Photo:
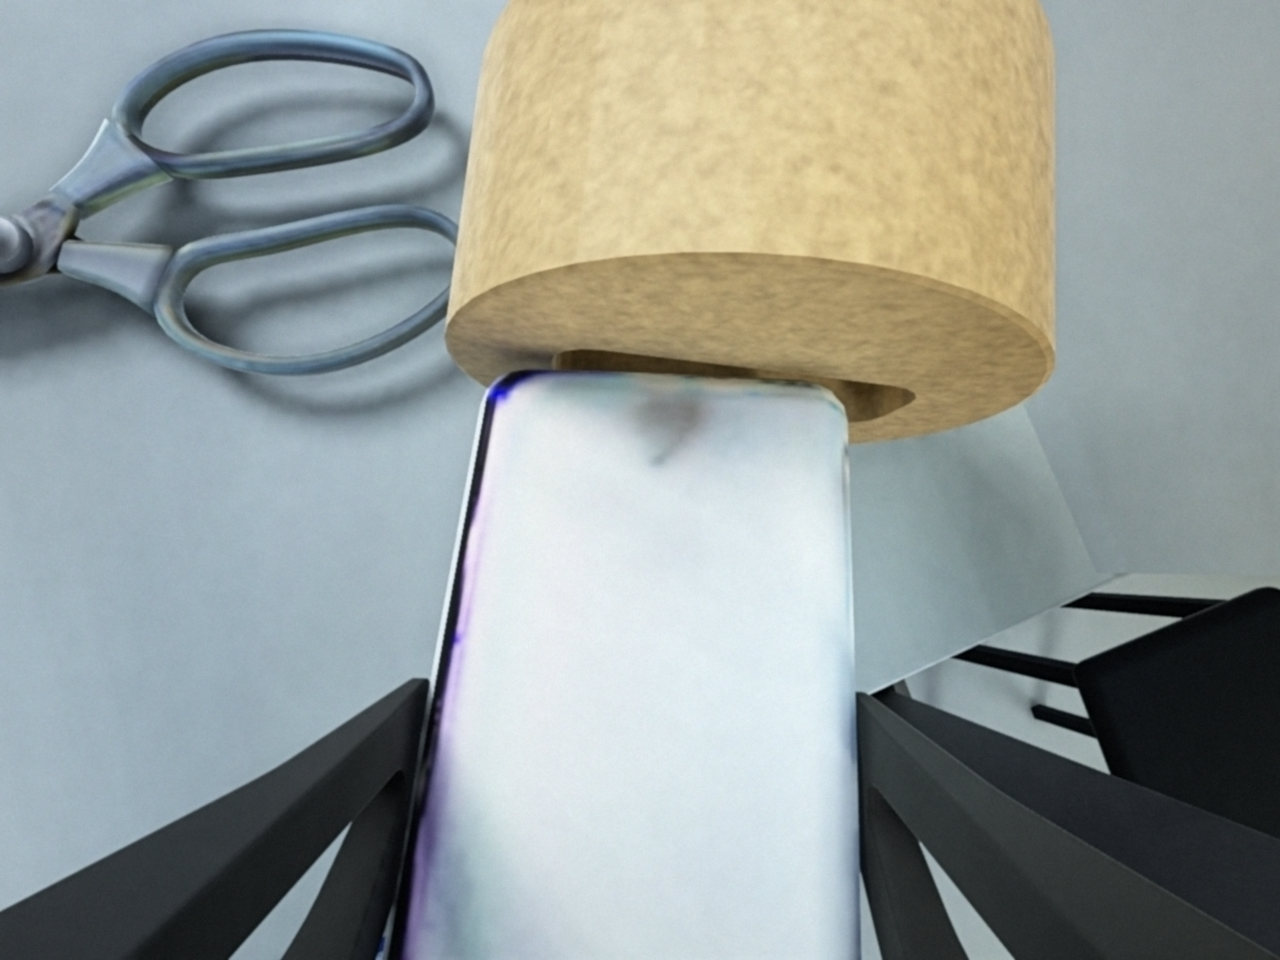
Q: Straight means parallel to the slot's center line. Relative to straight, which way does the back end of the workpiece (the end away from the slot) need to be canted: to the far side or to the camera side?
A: Far side

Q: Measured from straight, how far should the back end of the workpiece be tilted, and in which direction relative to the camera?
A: 12°, away from the camera

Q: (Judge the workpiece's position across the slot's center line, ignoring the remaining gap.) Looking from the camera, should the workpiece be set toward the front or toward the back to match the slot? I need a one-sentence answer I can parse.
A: It should be set toward the back.

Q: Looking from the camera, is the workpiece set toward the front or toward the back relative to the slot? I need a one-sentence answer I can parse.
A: It is set toward the front.

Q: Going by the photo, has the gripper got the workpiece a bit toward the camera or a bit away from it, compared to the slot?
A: A bit toward the camera, 4 mm.

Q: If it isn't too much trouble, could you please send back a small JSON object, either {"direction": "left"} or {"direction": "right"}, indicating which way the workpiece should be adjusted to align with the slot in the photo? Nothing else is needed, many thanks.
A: {"direction": "right"}

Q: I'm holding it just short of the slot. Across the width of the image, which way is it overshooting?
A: To the left.

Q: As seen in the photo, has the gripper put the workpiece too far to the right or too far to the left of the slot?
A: It has put it too far to the left.

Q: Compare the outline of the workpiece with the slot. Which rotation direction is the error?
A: Counterclockwise
